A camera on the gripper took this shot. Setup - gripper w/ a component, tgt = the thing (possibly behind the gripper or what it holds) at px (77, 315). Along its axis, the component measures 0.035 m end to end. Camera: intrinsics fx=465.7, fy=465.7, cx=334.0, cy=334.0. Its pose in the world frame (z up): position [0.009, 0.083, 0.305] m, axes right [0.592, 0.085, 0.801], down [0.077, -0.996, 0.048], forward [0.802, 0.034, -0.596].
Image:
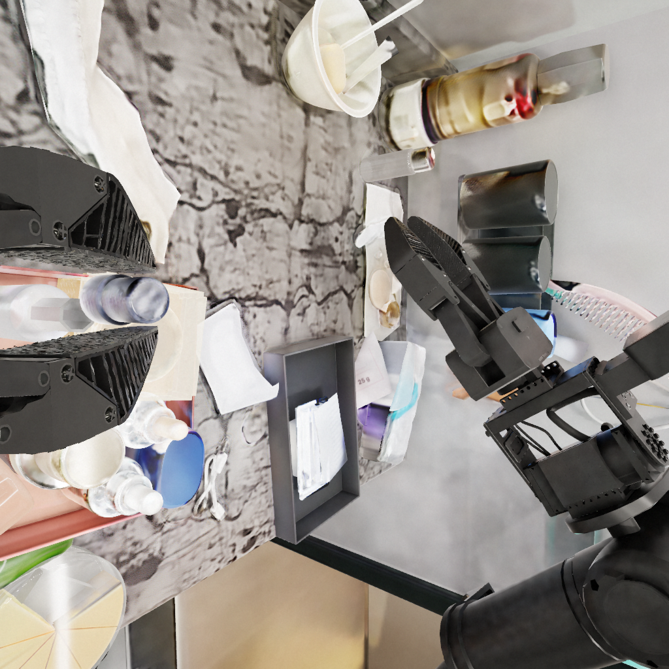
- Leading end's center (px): [105, 299]
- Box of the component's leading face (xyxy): [79, 274, 129, 324]
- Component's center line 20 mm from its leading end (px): [129, 300]
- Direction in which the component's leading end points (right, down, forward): [-0.79, -0.05, 0.61]
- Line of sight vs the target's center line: 24°

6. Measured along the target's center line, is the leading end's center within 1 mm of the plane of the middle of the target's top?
No
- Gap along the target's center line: 22 mm
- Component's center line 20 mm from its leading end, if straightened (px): [130, 299]
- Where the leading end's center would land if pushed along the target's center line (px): [81, 299]

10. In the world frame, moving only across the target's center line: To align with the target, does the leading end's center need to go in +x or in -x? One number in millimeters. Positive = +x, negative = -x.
-1

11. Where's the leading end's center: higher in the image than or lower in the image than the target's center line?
Higher

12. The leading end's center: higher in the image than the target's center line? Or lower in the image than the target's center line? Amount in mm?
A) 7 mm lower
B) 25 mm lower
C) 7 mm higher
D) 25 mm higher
C

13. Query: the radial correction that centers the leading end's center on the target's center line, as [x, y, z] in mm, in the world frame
[-0.8, -7.4, 0.0]

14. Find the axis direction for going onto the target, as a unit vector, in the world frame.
[0.00, 0.00, -1.00]

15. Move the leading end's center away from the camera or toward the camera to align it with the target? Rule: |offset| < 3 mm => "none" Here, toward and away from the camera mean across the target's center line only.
none

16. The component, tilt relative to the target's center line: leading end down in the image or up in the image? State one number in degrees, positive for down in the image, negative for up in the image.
0

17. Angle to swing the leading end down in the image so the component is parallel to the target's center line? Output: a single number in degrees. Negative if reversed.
0
